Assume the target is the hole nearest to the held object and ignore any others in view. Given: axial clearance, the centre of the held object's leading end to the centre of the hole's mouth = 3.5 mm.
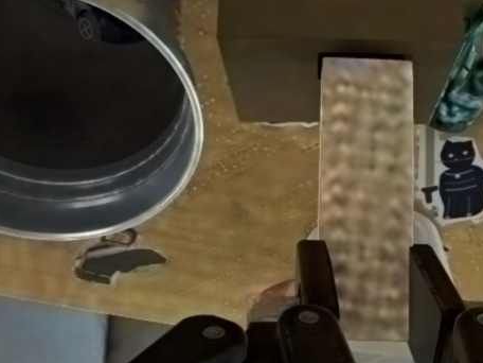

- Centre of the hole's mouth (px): (363, 67)
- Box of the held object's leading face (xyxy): [321, 56, 412, 78]
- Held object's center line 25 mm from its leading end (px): (365, 153)
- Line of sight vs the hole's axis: 63 deg
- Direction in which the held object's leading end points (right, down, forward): [0.03, -1.00, 0.05]
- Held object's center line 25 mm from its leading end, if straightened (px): (368, 150)
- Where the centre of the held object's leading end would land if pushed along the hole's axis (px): (364, 56)

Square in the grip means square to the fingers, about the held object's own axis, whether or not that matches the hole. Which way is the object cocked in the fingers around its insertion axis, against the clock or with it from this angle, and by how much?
Against the clock, 5°

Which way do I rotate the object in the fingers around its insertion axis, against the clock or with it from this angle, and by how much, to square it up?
With the clock, 5°

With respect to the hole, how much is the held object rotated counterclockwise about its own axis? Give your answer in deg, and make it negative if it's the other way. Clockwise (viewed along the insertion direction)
0

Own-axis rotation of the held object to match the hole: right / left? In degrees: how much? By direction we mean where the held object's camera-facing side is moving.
0 deg

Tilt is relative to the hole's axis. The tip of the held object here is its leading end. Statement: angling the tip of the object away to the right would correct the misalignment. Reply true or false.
false

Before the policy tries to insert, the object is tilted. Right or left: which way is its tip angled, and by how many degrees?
Right, 2 degrees

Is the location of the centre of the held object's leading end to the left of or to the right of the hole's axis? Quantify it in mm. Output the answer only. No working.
0.5 mm right

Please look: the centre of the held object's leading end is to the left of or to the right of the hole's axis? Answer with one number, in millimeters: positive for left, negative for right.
-0.5

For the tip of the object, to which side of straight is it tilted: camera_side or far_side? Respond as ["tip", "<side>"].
["tip", "camera_side"]

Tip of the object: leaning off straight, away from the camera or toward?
Toward

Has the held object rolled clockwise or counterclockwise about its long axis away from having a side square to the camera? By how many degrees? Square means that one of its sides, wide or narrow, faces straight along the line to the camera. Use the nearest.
5 deg clockwise

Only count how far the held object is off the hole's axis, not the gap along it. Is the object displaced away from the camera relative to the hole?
No

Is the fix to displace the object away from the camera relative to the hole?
Yes

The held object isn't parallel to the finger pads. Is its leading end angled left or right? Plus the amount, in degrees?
1 deg right
